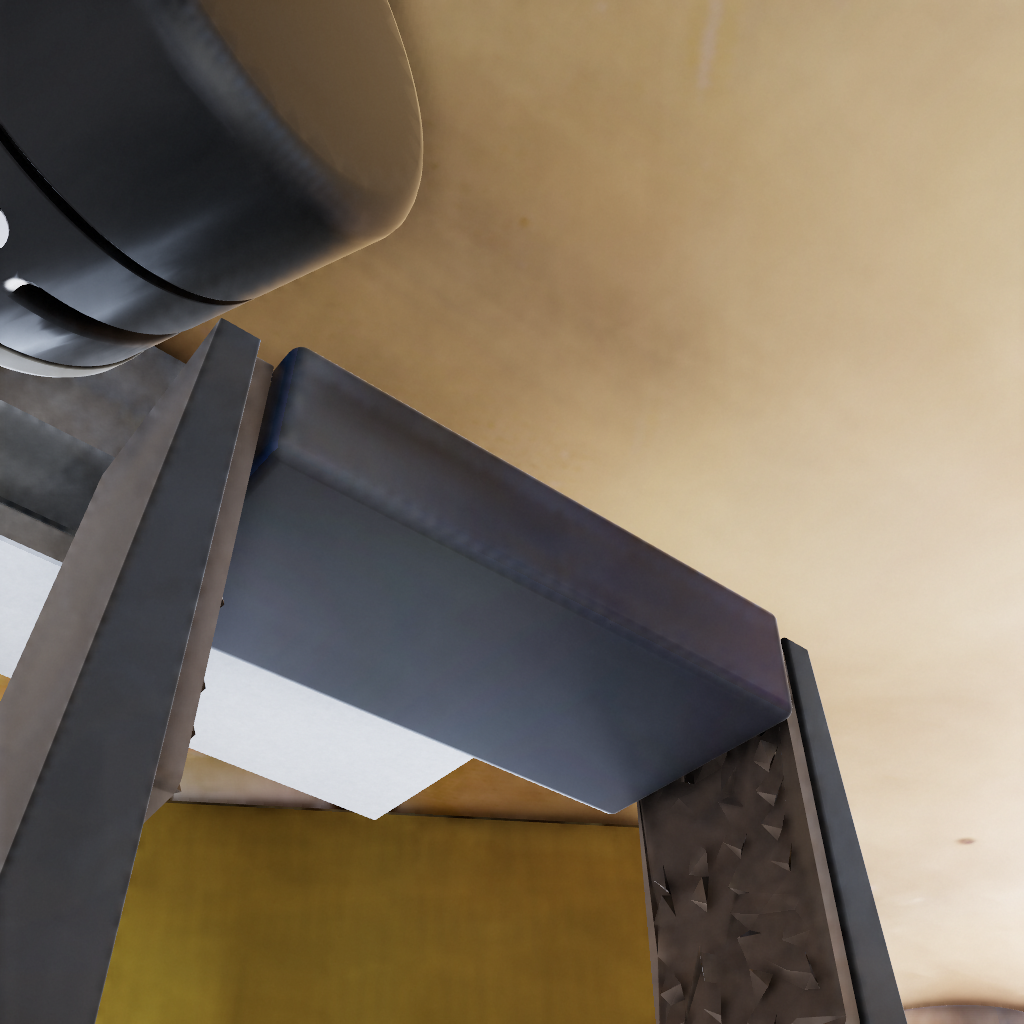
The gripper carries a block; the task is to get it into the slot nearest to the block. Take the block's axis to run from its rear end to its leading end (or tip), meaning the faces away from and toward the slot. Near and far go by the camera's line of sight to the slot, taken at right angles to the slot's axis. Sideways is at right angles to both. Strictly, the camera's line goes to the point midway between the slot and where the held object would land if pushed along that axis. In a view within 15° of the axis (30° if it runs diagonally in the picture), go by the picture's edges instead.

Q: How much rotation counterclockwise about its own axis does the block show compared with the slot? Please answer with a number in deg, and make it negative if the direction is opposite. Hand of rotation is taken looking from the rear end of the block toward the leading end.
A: 0.3

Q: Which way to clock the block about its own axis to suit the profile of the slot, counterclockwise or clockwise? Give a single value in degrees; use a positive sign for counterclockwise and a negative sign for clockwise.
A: -0.3

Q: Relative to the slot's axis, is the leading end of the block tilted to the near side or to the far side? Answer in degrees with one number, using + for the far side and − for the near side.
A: 0.7

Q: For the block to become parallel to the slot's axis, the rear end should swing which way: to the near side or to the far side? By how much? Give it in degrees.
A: Far side, 0.7°

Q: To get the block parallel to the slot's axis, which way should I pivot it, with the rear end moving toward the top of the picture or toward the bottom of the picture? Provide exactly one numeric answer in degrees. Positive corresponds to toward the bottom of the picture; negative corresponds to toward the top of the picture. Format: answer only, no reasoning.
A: 1.2

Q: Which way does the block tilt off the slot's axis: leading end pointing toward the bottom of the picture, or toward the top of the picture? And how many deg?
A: Down, 1.2°
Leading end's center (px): (399, 676)
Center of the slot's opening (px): (136, 515)
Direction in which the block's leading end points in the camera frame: [-0.62, 0.52, 0.58]
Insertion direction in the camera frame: [-0.64, 0.51, 0.57]
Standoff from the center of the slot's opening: 29.2 mm
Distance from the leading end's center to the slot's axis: 40.1 mm
